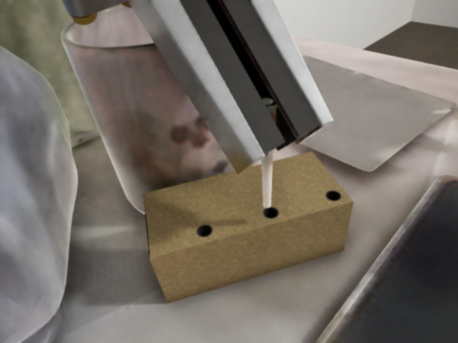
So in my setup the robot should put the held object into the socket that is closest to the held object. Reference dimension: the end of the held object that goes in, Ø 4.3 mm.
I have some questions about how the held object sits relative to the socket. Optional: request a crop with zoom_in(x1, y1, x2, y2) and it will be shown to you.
zoom_in(210, 120, 330, 240)
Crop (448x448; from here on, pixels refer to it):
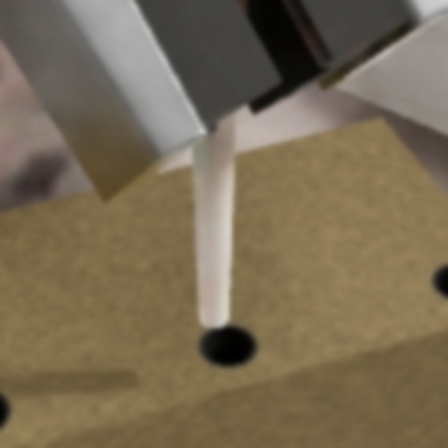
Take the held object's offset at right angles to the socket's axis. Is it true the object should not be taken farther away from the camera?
No
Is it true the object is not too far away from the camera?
Yes
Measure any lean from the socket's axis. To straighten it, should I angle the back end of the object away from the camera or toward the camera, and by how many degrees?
Away from the camera, 2 degrees
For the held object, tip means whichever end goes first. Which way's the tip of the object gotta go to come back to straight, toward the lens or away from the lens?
Toward
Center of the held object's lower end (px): (214, 317)
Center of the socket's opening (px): (228, 346)
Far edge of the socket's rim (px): (227, 327)
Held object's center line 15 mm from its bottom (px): (211, 217)
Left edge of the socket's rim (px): (202, 346)
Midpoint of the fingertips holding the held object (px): (254, 77)
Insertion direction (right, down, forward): [0.10, 0.77, 0.64]
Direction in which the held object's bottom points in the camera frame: [0.09, 0.74, 0.66]
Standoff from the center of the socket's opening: 9.4 mm
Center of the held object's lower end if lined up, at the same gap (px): (226, 288)
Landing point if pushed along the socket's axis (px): (216, 374)
